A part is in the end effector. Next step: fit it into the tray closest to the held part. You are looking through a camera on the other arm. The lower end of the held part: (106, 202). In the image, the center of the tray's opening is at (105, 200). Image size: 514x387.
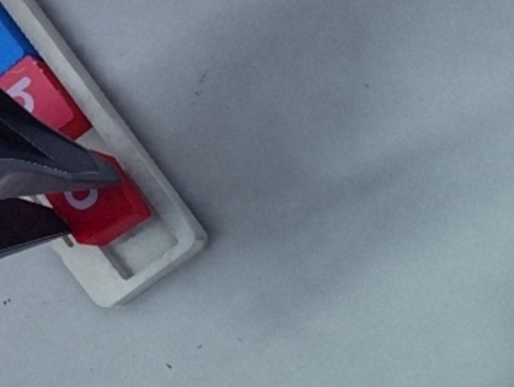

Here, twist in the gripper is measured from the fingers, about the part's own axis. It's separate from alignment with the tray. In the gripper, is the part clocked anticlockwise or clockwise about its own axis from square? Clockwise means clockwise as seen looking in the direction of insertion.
Clockwise
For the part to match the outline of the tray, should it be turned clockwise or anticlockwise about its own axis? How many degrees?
3° anticlockwise
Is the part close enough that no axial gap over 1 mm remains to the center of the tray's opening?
Yes
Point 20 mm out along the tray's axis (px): (55, 189)
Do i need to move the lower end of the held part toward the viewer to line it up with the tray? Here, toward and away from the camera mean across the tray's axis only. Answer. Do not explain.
No
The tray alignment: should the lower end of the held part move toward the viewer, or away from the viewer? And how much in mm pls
1 mm away
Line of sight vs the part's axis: 46°
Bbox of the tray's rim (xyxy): [28, 114, 180, 282]
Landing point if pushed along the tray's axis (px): (108, 202)
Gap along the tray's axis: 1 mm
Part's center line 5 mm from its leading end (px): (95, 199)
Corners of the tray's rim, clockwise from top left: (28, 157), (85, 114), (180, 242), (124, 282)
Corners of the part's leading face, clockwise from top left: (59, 189), (113, 153), (154, 214), (100, 249)
